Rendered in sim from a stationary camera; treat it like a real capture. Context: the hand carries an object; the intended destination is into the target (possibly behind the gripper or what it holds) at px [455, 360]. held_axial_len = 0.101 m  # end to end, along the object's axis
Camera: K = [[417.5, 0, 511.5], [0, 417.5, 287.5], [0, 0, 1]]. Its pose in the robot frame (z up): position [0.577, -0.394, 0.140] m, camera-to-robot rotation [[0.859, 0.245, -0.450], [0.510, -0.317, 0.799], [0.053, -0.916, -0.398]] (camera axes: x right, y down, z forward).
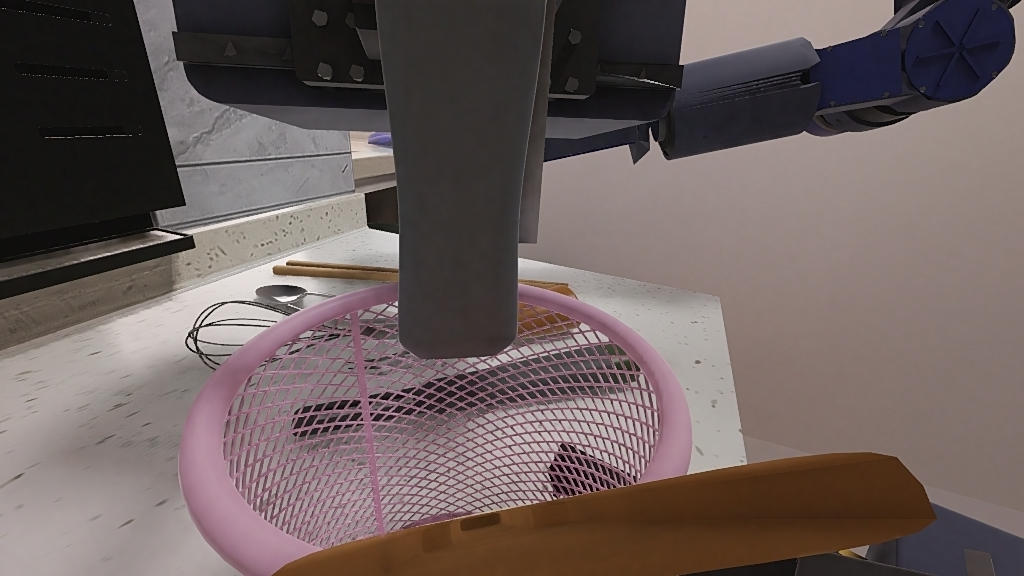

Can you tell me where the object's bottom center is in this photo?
(457, 349)
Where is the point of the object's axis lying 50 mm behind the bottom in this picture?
(461, 55)
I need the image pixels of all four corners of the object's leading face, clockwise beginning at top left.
(408, 340), (502, 337), (509, 358), (406, 362)
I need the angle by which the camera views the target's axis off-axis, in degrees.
56.6°
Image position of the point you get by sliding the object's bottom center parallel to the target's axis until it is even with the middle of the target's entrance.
(457, 358)
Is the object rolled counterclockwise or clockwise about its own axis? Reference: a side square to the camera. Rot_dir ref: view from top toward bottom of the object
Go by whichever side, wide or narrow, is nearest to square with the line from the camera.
counterclockwise
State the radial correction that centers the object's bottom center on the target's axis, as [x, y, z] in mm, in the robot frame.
[0.0, -0.6, 0.0]
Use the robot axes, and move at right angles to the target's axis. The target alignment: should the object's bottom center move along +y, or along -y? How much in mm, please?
-y, 0.6 mm
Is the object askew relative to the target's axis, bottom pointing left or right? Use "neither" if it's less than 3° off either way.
neither
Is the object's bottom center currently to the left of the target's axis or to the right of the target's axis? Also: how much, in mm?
right, 0.4 mm
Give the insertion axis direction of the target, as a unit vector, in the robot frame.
[0.00, 0.00, -1.00]
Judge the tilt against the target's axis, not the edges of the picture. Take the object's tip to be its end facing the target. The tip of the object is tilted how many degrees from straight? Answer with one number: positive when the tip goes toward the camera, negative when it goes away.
+2.7°
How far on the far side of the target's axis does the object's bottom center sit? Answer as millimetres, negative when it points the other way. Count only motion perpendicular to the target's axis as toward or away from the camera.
0.5
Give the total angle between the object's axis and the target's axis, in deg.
2.8°
